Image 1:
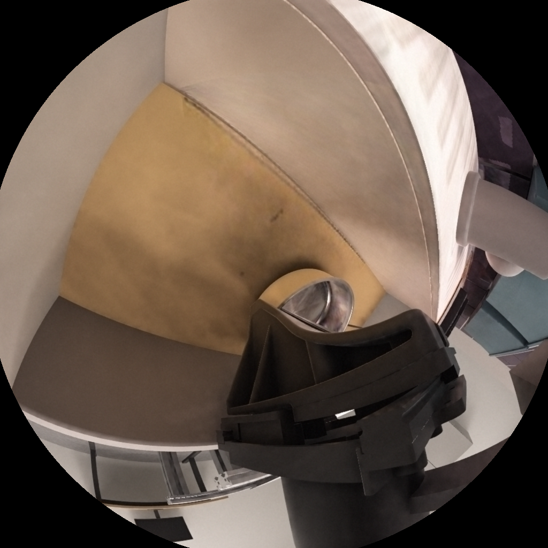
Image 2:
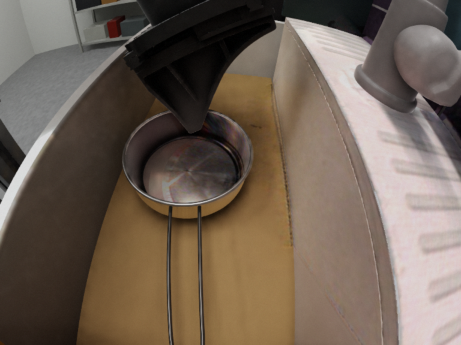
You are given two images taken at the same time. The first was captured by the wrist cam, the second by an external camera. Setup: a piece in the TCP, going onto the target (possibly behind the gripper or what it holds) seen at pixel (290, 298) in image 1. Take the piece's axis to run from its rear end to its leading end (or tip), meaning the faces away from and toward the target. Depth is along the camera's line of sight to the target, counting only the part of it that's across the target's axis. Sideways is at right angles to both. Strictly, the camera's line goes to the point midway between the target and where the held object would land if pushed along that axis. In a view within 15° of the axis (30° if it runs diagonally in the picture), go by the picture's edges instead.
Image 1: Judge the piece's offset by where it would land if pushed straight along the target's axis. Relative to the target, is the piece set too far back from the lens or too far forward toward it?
Too far back from the lens, 13.5 mm.
